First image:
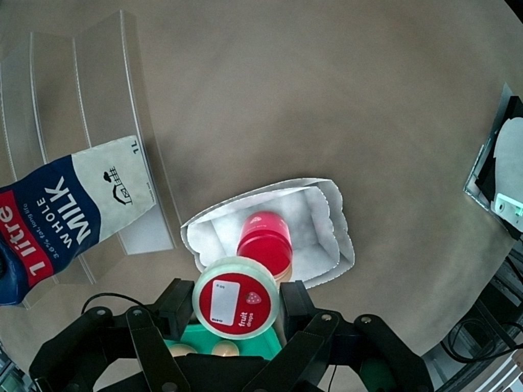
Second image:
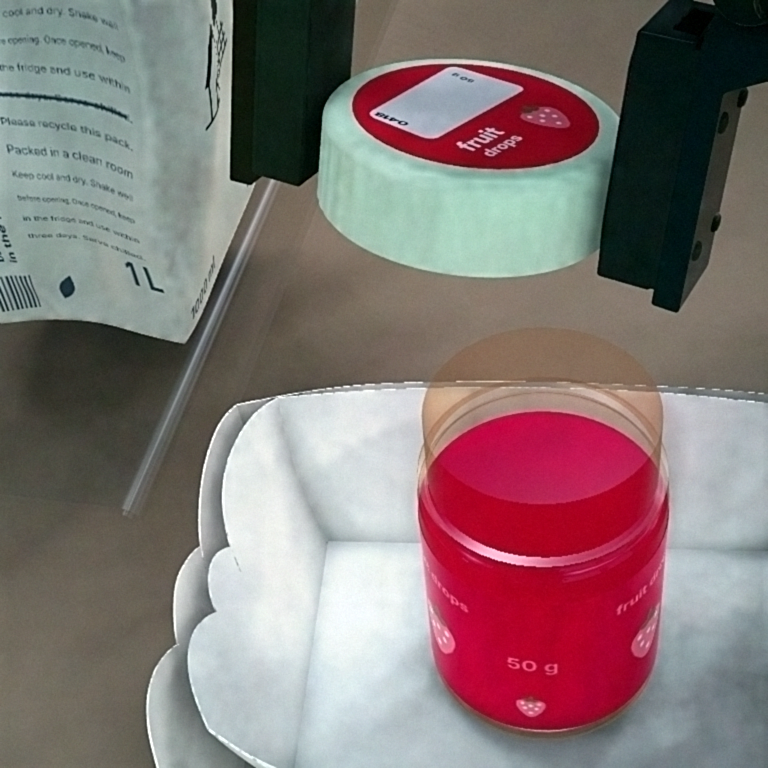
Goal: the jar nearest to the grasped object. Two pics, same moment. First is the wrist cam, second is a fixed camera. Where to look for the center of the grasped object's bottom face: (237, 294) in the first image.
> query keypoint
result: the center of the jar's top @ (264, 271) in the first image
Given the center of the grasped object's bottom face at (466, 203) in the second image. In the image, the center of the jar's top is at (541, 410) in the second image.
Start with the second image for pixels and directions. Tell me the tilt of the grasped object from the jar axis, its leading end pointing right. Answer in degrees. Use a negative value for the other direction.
-7.7
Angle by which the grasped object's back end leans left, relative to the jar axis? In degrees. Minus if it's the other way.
-7.7
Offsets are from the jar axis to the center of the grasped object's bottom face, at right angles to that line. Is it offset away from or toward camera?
Away
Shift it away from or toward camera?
Toward
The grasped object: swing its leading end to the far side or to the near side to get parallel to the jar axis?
Far side
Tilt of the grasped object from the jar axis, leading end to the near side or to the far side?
Near side
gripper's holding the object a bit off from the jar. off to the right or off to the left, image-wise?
to the left
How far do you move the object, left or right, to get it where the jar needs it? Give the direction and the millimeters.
13.4 mm right
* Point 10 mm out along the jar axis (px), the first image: (264, 278)
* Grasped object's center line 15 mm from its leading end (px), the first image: (235, 304)
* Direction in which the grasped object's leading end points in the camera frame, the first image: [-0.03, -0.04, 1.00]
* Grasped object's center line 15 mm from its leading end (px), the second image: (474, 128)
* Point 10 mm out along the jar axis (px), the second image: (541, 375)
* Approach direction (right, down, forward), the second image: [0.07, 0.69, 0.72]
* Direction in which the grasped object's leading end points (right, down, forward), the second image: [-0.07, 0.83, 0.56]
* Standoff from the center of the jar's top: 40.6 mm
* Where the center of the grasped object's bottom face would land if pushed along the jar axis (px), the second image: (473, 357)
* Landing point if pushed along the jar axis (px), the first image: (242, 262)
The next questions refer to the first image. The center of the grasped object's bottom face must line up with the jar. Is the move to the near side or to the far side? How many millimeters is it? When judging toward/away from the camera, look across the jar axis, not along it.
Far side, 7.3 mm
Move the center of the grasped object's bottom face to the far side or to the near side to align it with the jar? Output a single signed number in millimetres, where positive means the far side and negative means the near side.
7.3
